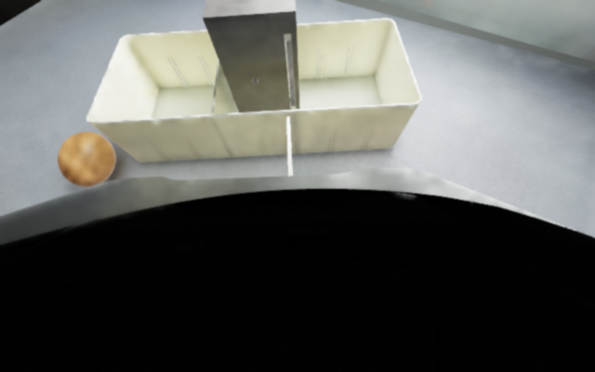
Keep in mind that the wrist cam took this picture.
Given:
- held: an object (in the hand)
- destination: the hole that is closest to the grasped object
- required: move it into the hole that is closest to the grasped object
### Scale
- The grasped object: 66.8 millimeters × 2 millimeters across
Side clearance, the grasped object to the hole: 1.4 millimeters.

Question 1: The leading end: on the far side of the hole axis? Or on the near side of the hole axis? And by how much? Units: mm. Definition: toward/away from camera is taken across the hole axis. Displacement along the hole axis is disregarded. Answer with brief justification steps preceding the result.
Leading end at [289, 142], hole at [290, 78]
Gap along the axis ≈ 69.4 mm
Pushed straight in, it lands at [287, 78]
Its miss has a component of 0.4 px to the far side
Scale that way ≈ 0.94 px/mm
Offset = 0.4 / 0.94 = 0.4 mm
Final answer: 0.4 mm to the far side
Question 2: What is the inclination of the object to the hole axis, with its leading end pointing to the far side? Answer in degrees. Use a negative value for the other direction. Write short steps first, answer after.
Leading end at [289, 142]
20 mm back along its center line: [290, 166]
If it were straight, that would be at [290, 165]
The difference has a component of 1.4 px to the far side
At about 0.67 px/mm, that's 1.4 / 0.67 = 2.1 mm
Its tail end leans asin(2.1 / 20) = 6° that way, so its leading end points to the near side
Final answer: -6
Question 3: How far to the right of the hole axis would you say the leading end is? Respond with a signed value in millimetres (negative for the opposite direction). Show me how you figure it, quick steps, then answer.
Leading end at [289, 142], hole at [290, 78]
Gap along the axis ≈ 69.4 mm
Pushed straight in, it lands at [287, 78]
Its miss has a component of 3.7 px left
Scale that way ≈ 1.12 px/mm
Offset = 3.7 / 1.12 = 3.3 mm
Final answer: -3.3
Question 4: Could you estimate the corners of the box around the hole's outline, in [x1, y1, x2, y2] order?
[284, 39, 295, 106]
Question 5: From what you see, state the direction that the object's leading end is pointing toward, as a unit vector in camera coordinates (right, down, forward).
[-0.04, -0.95, 0.32]
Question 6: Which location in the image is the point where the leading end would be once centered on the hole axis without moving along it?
[294, 142]
